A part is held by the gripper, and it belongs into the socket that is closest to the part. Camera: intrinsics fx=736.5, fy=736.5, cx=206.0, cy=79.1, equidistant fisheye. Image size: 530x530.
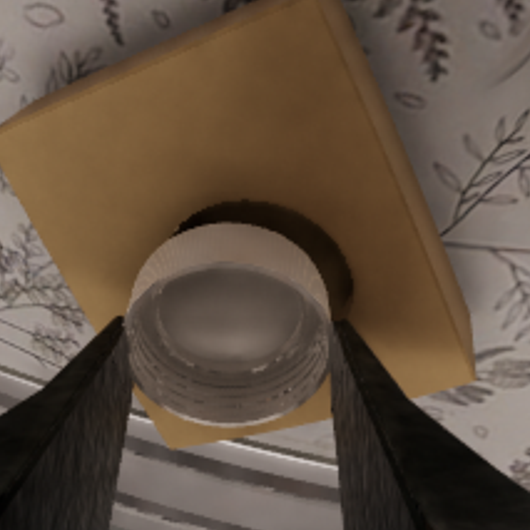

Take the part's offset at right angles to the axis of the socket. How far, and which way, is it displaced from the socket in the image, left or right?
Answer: 3.7 mm left
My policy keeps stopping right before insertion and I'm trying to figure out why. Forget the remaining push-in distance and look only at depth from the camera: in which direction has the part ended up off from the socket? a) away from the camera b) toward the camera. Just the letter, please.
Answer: a
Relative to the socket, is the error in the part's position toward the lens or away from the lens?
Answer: Away from the lens
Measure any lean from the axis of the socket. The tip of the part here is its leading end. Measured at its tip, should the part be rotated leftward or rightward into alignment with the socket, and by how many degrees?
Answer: Rightward, 11°
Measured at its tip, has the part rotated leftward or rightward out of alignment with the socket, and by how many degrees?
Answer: Leftward, 11°
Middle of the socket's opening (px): (254, 288)
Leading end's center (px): (229, 302)
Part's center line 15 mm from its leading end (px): (227, 347)
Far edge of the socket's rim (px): (226, 357)
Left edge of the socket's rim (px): (163, 253)
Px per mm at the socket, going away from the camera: 3.9
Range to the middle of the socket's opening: 15.6 cm
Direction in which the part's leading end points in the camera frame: [0.06, -0.30, 0.95]
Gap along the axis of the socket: 4.4 mm
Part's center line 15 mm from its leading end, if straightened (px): (212, 345)
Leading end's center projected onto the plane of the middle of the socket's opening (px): (234, 291)
